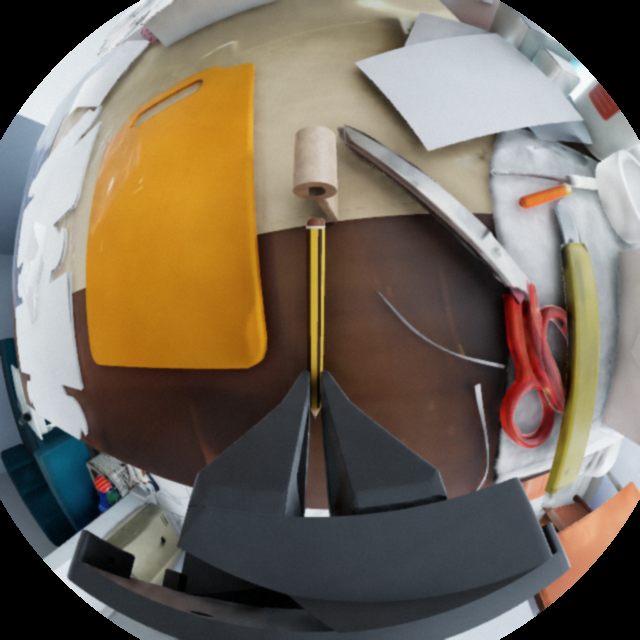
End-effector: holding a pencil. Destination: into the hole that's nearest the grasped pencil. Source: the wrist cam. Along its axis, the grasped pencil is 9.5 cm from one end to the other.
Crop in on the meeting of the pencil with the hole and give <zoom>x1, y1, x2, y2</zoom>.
<zoom>220, 140, 380, 300</zoom>
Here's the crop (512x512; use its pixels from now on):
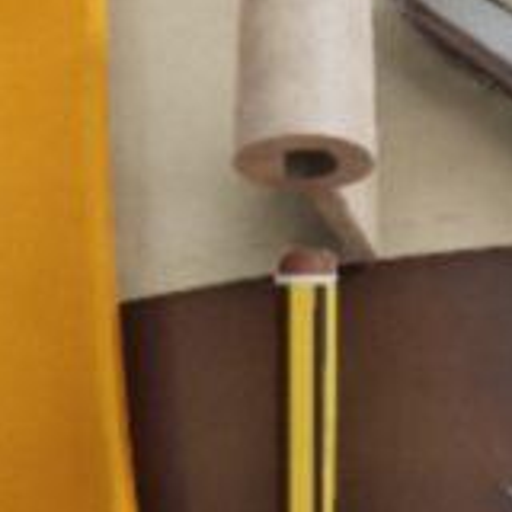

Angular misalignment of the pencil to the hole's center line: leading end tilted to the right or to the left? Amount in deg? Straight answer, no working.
0 degrees

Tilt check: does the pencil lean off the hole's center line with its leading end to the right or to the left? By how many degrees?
0 degrees

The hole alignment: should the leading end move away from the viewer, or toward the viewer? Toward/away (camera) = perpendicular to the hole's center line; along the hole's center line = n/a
toward

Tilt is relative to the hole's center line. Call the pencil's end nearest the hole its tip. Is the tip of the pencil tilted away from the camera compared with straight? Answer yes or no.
no

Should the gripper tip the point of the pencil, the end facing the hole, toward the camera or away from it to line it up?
Away from it

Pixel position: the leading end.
(306,249)

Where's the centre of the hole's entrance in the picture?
(303,164)

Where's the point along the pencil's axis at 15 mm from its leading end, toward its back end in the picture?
(305,378)

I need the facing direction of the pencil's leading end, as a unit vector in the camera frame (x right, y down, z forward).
[0.01, -0.92, -0.39]

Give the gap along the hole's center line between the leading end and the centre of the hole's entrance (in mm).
8.4 mm

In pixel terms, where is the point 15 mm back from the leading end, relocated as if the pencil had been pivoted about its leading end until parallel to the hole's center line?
(306,377)

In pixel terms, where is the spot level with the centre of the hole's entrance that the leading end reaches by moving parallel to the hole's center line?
(306,182)
